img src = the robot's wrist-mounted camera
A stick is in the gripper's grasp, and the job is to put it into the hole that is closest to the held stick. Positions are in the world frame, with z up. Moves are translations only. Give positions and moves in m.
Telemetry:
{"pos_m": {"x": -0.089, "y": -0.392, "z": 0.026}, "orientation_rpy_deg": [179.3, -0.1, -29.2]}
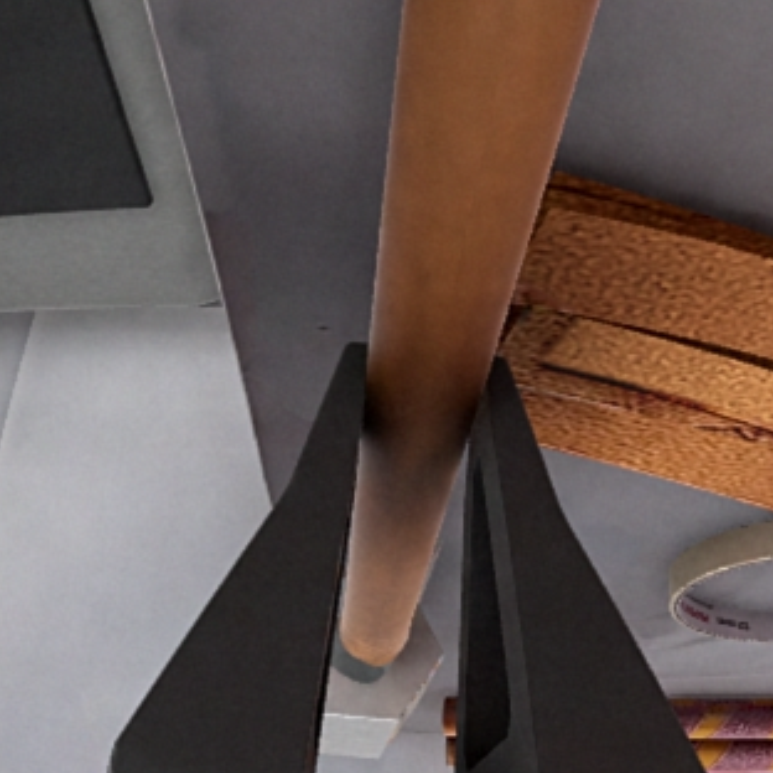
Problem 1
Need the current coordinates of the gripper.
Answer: {"x": -0.089, "y": -0.392, "z": 0.026}
